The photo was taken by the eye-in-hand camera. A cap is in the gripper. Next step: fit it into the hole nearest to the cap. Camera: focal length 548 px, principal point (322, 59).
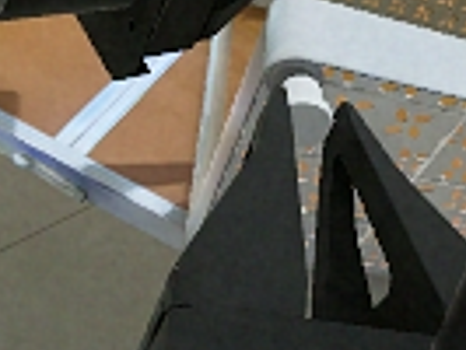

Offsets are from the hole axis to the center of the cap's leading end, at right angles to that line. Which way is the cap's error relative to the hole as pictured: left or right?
Right
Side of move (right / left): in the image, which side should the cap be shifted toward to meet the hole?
Left
